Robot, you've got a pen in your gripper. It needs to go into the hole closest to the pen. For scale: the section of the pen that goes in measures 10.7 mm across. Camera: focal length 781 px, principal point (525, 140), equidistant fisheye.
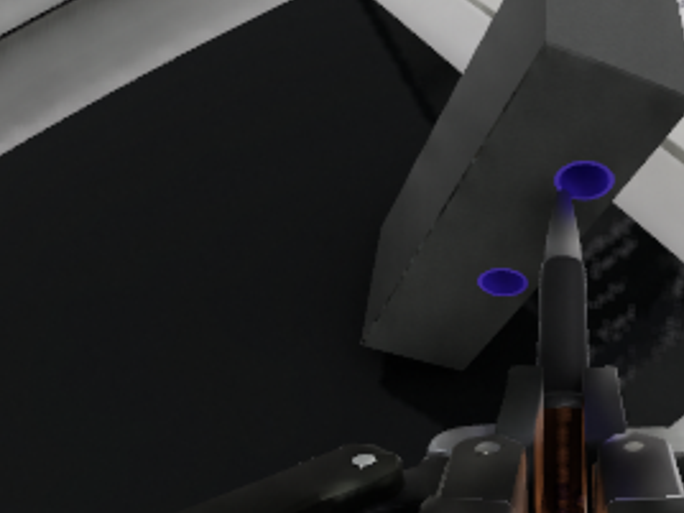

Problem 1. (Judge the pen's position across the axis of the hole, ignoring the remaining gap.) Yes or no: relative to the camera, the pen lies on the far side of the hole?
Yes
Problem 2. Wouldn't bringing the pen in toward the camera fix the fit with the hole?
Yes
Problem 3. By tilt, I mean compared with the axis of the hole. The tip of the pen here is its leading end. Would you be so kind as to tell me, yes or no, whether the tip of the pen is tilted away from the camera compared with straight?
No
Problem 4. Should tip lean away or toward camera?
away
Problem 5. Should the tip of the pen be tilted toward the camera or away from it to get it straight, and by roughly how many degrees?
Away from the camera, 10°
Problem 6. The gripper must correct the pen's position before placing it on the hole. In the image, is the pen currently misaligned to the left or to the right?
To the left
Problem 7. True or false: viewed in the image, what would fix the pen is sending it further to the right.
True
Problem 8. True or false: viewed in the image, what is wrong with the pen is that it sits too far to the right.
False
